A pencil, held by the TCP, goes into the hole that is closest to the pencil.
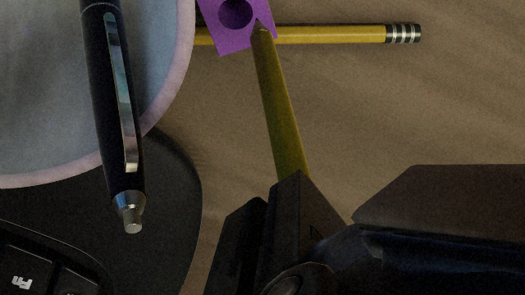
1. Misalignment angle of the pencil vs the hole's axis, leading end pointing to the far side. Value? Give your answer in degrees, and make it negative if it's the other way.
+4
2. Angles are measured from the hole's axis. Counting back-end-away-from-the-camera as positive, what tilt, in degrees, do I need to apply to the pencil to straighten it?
4 degrees
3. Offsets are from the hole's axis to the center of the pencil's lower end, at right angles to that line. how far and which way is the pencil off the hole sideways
6.7 mm right
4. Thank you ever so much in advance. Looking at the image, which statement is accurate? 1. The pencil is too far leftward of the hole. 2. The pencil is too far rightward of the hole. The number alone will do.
2
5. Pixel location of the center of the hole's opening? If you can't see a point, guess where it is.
(235, 13)
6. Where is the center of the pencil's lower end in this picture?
(256, 18)
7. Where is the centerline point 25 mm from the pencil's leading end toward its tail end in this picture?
(264, 51)
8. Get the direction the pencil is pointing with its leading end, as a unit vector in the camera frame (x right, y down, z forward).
[-0.10, -0.57, 0.82]
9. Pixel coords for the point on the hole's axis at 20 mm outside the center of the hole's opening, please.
(240, 42)
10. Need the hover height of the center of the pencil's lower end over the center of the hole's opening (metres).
0.0057 m
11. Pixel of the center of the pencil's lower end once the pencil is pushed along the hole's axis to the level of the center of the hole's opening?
(254, 10)
